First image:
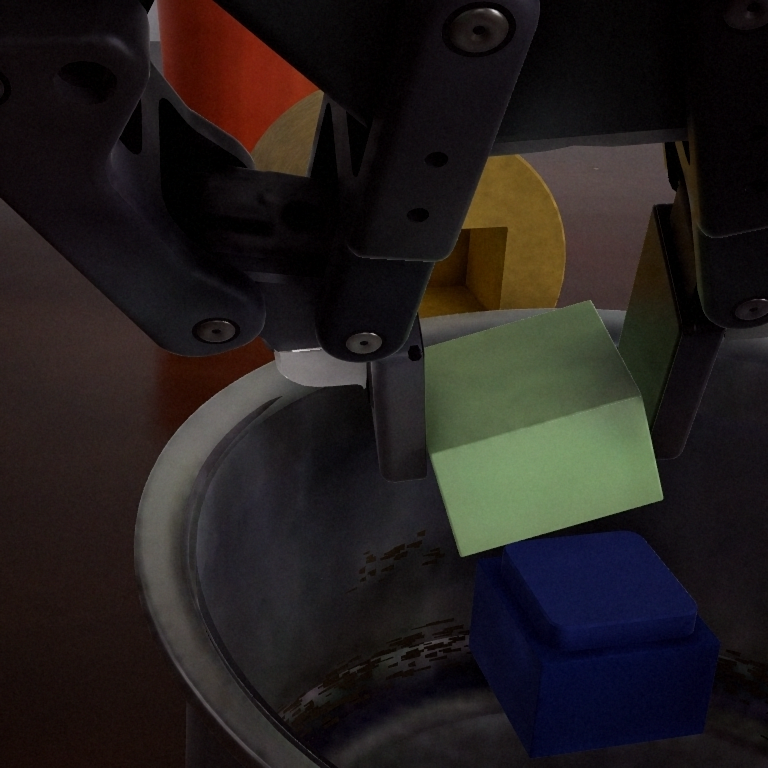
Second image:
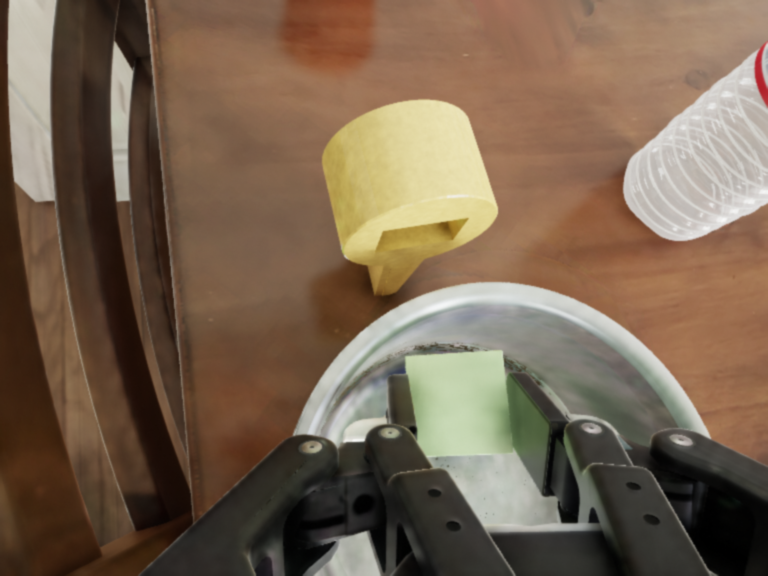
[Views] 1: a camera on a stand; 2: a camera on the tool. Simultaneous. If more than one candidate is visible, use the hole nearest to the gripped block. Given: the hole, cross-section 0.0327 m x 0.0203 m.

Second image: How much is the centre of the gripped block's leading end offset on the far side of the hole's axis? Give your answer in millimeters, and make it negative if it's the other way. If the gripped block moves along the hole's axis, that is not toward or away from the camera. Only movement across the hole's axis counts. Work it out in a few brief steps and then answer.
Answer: The second image: leading end at (453, 356), hole at (420, 235)
The first image: leading end at (509, 375), hole at (423, 280)
Let g be the gap along the axis, d the offset away from the second image's camera, and s the offset to the right in the second image
s ≈ 0.0 mm
In the second image it looks 42.9 mm out along the axis: 0.94 g + 0.34 d = 42.9
In the first image it looks 21.0 mm out along the axis: 0.5 g + 0.81 d + 0.31 s = 21.0
Solving: g = 46.7 mm, d = -2.9 mm
Answer: -2.9
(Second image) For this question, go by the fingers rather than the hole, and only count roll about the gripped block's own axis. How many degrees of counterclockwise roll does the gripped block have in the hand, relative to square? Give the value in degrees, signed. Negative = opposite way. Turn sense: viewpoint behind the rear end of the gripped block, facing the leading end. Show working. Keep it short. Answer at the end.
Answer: Across its leading end, its midline runs from (408, 359) to (500, 353)
Square in the fingers, that would run from (408, 358) to (499, 355)
So it's rolled about 12° counterclockwise
Answer: +12
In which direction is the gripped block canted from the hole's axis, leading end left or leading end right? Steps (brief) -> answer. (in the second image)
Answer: Leading end at (453, 356)
30 mm back along its center line: (461, 448)
If it were straight, that would be at (478, 445)
The difference has a component of 17.3 px left
At about 3.07 px/mm, that's 17.3 / 3.07 = 5.6 mm
Its rear end leans asin(5.6 / 30) = 11° that way, so its leading end points right
Answer: right
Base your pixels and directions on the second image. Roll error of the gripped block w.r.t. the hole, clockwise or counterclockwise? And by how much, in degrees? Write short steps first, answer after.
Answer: Across its leading end, its midline runs from (408, 359) to (500, 353)
Matched to the hole, that would run from (408, 357) to (497, 355)
So it's rolled about 19° counterclockwise
Answer: counterclockwise, 19°
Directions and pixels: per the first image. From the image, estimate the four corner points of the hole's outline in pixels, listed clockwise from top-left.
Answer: (344, 234), (508, 226), (498, 322), (339, 333)
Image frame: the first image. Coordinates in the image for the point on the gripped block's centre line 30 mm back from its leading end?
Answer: (546, 472)
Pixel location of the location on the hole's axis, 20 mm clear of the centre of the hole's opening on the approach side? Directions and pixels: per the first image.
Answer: (458, 322)
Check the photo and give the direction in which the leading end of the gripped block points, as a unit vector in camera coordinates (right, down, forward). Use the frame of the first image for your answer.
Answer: [-0.11, -0.48, 0.87]
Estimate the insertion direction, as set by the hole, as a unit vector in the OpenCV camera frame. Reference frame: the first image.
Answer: [-0.29, -0.44, 0.85]
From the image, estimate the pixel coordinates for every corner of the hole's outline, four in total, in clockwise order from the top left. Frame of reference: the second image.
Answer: (382, 231), (469, 217), (452, 240), (374, 252)
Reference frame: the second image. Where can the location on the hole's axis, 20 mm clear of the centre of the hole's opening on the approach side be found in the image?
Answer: (434, 285)
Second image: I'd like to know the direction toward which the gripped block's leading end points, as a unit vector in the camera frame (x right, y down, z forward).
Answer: [-0.04, -0.96, 0.27]
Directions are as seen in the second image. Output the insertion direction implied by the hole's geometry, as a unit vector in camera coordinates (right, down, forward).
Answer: [-0.23, -0.94, 0.26]
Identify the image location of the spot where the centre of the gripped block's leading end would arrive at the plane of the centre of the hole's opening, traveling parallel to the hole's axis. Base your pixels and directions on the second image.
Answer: (419, 233)
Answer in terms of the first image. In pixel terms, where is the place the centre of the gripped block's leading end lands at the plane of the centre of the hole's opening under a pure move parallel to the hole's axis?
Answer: (420, 268)
